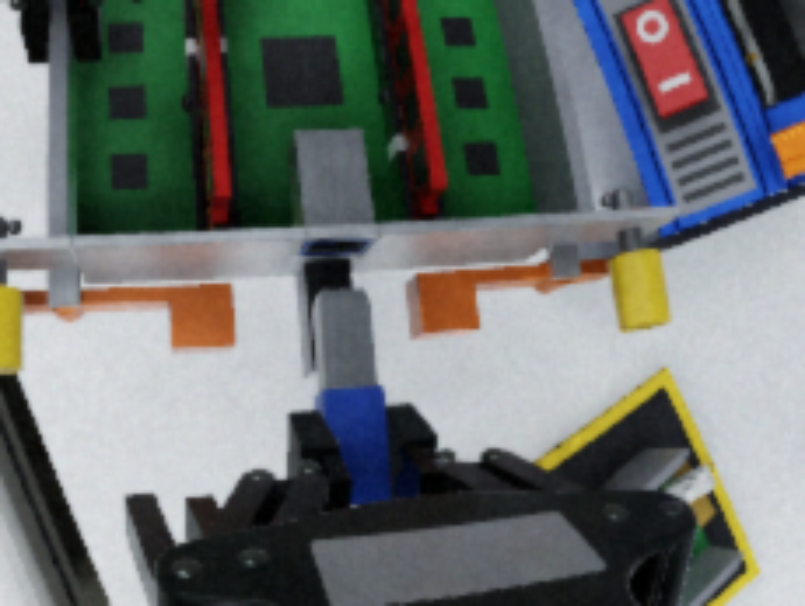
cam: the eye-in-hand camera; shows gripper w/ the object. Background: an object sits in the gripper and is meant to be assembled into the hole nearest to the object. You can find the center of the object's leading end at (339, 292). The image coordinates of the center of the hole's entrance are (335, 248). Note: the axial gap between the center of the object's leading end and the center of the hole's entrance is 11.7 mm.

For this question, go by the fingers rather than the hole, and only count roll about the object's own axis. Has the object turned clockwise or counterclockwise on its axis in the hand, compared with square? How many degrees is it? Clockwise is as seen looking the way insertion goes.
Unclear from this view: probably between 16° clockwise and 16° counterclockwise. I'd look again from closer, or from another side.
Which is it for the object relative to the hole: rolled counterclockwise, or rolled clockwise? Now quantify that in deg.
Can't tell exactly from this view: probably between 20° clockwise and 12° counterclockwise. A closer look or another angle would help.
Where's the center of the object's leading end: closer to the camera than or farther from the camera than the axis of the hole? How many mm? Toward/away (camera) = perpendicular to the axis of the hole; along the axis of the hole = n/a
Can't tell exactly from this view: probably between 15.0 mm closer and 0.0 mm. A closer look or another angle would help.
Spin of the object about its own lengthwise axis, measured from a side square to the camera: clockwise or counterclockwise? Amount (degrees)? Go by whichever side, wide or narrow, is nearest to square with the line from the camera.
Can't tell exactly from this view: somewhere between 22° clockwise and 10° counterclockwise. A closer look or another angle would help.
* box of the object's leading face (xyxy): [313, 287, 366, 297]
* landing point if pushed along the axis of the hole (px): (335, 244)
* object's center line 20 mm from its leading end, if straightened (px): (346, 378)
